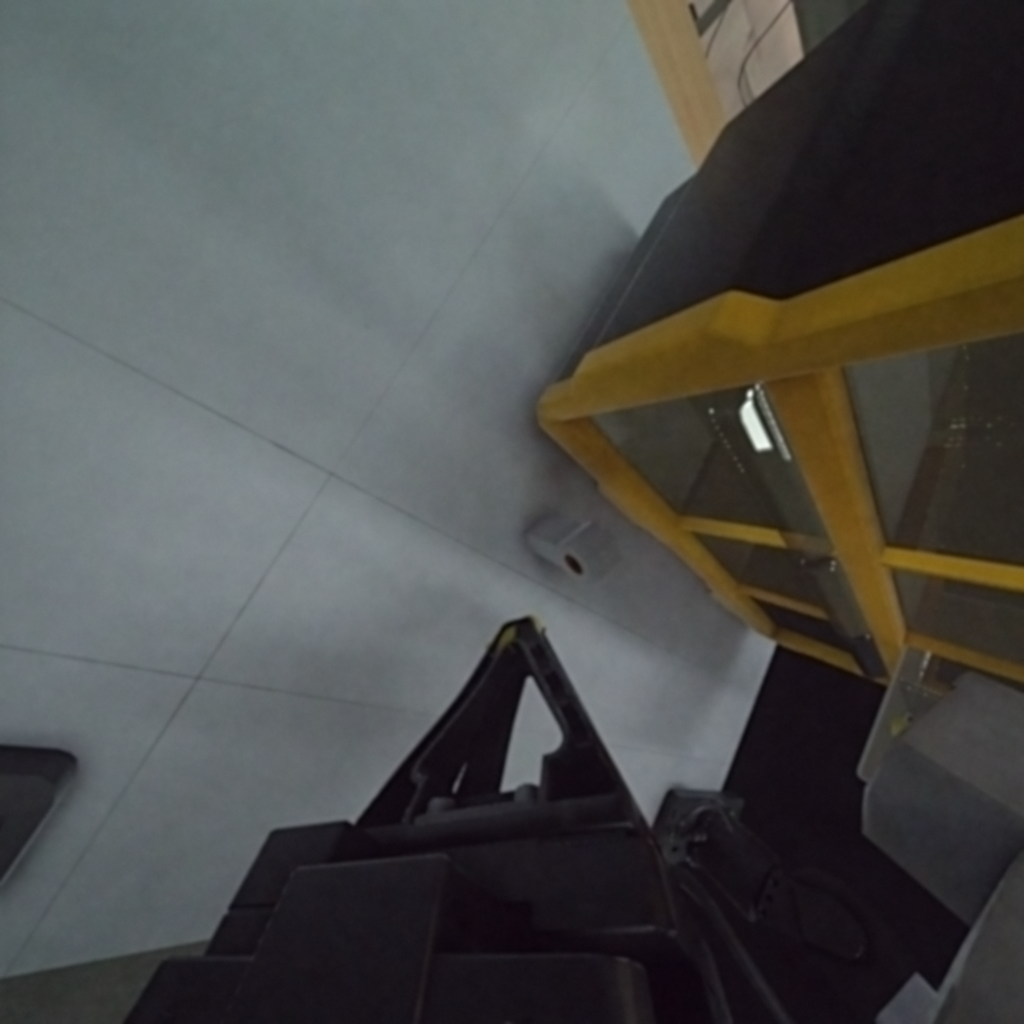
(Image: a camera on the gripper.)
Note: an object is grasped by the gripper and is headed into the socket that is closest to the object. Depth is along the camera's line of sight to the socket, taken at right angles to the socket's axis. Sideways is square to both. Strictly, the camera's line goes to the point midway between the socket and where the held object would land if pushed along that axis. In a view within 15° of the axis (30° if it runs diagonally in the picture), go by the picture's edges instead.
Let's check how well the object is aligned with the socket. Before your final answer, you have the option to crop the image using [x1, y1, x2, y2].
[500, 530, 640, 670]
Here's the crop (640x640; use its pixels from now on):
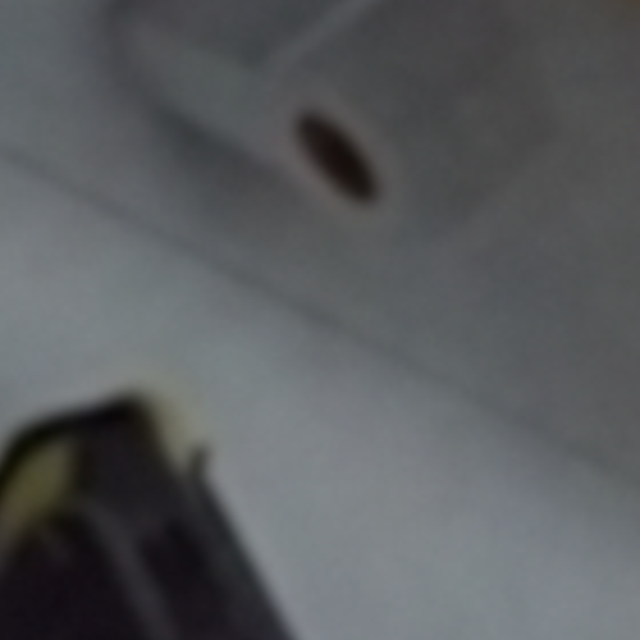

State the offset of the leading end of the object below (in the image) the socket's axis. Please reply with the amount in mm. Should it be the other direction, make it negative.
+8.3

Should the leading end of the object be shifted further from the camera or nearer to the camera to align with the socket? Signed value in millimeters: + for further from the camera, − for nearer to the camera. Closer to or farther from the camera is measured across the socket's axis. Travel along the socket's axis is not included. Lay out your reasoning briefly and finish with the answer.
Leading end at (175, 408), socket at (335, 158)
Gap along the axis ≈ 31.7 mm
Pushed straight in, it lands at (403, 209)
Its miss has a component of 17.3 px nearer to the camera
Scale that way ≈ 4.04 px/mm
Offset = 17.3 / 4.04 = 4.3 mm
Answer: +4.3

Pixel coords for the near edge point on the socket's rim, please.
(353, 140)

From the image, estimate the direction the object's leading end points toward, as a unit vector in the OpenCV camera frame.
[0.77, -0.54, 0.34]
